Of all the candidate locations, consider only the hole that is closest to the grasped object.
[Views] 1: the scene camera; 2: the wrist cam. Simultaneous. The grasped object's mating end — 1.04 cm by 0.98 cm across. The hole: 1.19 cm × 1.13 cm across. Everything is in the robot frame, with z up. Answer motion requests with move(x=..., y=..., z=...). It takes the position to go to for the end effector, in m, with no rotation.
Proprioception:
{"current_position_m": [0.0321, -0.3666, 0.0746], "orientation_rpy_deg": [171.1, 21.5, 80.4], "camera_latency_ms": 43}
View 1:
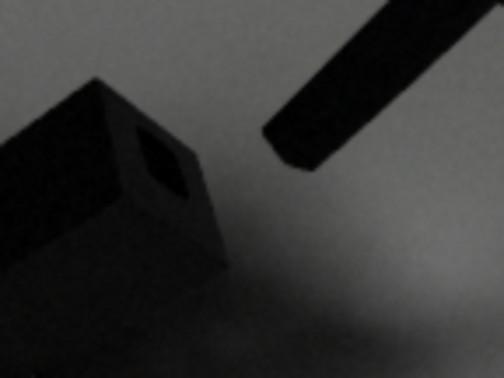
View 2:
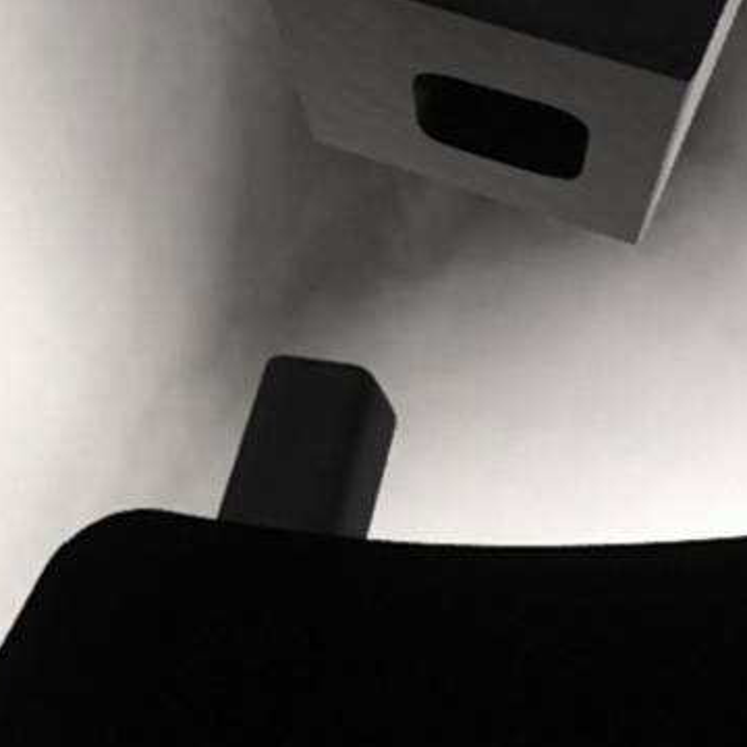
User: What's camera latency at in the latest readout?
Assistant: 43 ms
